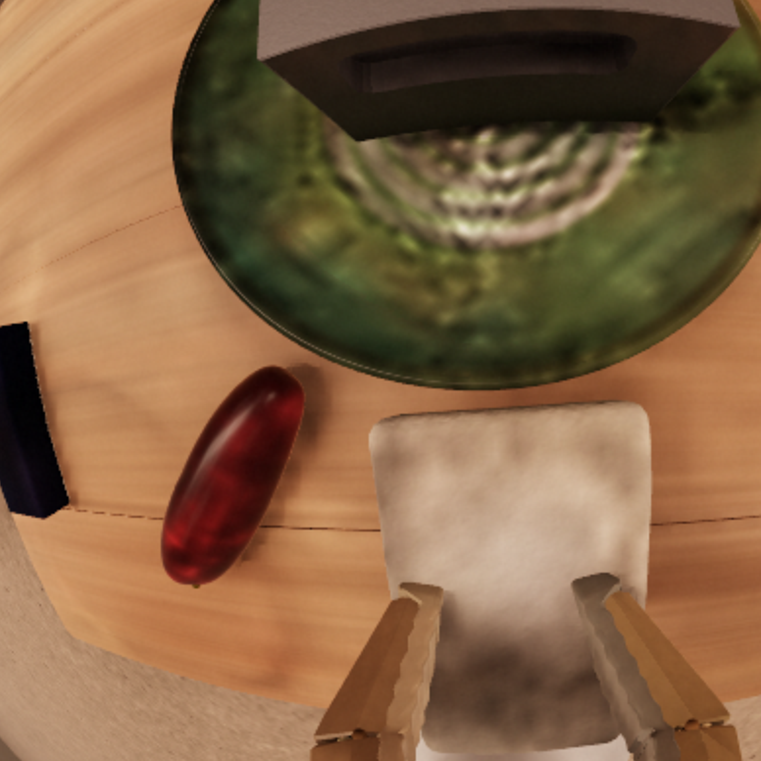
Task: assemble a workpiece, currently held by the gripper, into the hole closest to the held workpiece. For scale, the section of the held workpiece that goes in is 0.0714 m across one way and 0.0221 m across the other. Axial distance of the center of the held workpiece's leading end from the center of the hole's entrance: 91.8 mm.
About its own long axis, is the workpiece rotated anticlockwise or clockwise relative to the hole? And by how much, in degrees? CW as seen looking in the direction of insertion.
2° clockwise

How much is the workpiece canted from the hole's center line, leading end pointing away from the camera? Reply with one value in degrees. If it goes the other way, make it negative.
12

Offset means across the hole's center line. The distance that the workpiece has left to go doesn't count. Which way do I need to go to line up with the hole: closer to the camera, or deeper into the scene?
Closer to the camera.

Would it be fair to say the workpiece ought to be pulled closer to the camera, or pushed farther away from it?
pulled

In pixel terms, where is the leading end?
x=508, y=406

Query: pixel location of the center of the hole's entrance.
x=488, y=56

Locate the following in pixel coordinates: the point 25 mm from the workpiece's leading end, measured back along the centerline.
x=514, y=501

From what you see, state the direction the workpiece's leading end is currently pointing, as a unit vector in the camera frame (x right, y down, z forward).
[-0.07, -0.99, -0.12]

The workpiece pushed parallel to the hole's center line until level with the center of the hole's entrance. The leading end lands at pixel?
x=477, y=61

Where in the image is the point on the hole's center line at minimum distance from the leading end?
x=520, y=408
